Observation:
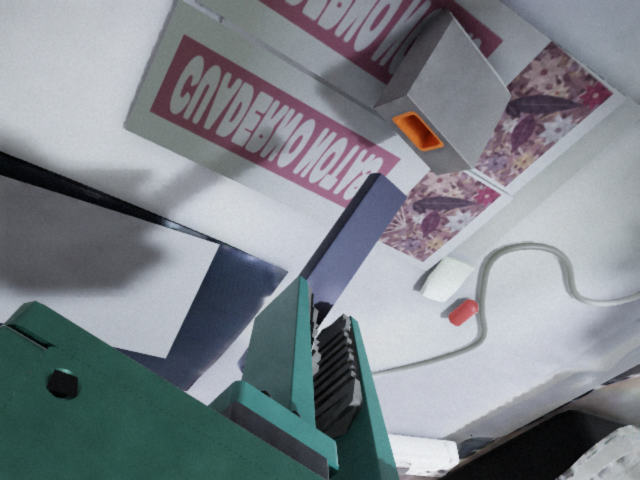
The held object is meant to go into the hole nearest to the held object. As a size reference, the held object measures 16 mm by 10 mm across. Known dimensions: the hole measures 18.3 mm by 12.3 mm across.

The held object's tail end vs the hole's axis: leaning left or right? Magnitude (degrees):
left, 4.4°
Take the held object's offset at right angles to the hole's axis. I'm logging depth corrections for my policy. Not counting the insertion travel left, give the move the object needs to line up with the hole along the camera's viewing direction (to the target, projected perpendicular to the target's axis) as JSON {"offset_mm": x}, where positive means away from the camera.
{"offset_mm": 2.5}
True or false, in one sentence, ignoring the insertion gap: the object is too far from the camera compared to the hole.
False, it is not too far from the camera.
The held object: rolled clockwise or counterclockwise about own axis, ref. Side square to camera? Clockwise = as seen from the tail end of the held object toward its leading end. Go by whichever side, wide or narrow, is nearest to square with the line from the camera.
clockwise
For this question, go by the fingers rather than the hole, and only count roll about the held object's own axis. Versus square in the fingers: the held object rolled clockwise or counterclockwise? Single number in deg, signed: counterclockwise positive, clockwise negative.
-2.3
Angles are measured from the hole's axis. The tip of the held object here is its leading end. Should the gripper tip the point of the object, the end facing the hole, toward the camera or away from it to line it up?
Away from it
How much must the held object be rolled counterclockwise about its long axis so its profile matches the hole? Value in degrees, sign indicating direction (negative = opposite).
-3.2
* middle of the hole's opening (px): (417,132)
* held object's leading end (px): (389,184)
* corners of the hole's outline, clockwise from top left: (394,120), (414,113), (441,144), (421,149)
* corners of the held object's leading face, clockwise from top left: (369,172), (381,171), (409,197), (396,196)
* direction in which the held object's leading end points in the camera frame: [0.57, -0.81, 0.14]
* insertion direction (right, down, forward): [0.50, -0.81, 0.31]
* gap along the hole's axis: 29.4 mm
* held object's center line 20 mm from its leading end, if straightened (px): (365,224)
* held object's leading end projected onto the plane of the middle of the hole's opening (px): (421,129)
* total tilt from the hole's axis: 10.7°
